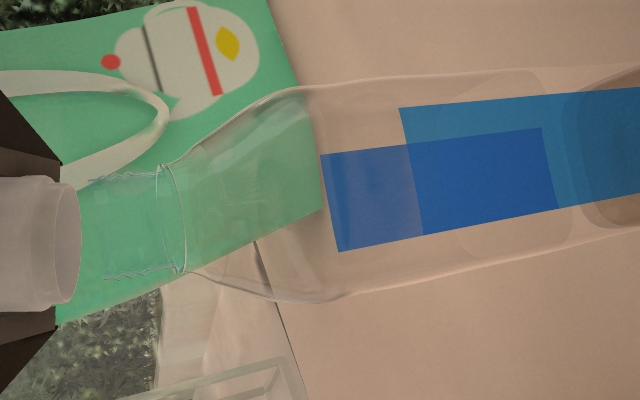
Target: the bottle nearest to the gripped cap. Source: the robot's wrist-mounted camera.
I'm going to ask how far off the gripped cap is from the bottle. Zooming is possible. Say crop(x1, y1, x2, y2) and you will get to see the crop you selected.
crop(0, 130, 190, 320)
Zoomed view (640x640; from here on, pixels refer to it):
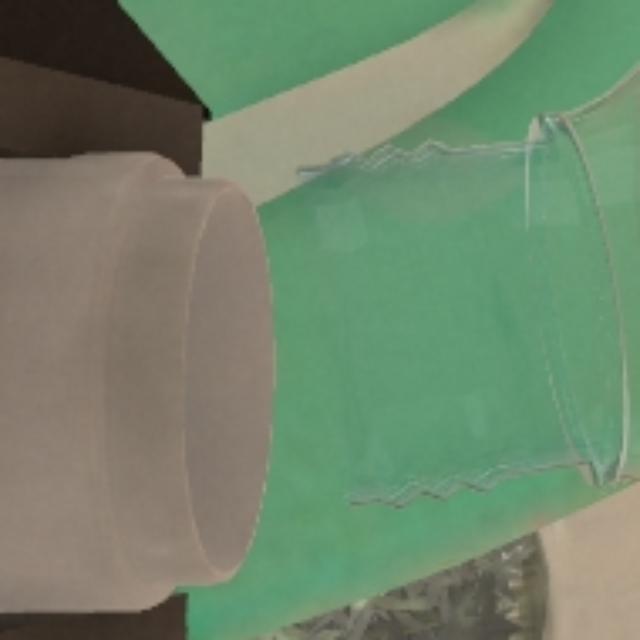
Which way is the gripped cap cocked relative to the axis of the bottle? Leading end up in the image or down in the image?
down
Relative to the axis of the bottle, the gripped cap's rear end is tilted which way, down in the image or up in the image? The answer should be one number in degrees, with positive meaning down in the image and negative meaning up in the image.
-9
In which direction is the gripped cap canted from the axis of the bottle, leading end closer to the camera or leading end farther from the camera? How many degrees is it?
13° closer
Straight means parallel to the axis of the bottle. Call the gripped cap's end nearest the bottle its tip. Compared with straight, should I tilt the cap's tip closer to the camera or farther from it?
Farther from the camera.
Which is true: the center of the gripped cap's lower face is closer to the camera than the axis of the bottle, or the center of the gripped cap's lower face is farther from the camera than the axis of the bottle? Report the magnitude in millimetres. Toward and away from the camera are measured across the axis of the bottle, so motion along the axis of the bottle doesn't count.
Can't tell exactly from this view: somewhere between 4.0 mm closer and 11.0 mm farther. A closer look or another angle would help.
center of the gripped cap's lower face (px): (232, 379)
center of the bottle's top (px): (352, 332)
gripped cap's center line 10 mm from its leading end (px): (83, 380)
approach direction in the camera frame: [0.90, -0.14, 0.41]
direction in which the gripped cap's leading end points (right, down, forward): [0.98, 0.00, 0.18]
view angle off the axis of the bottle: 86°
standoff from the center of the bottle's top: 8.6 mm
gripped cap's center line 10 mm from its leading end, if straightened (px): (78, 403)
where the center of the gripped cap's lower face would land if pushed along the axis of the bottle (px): (357, 359)
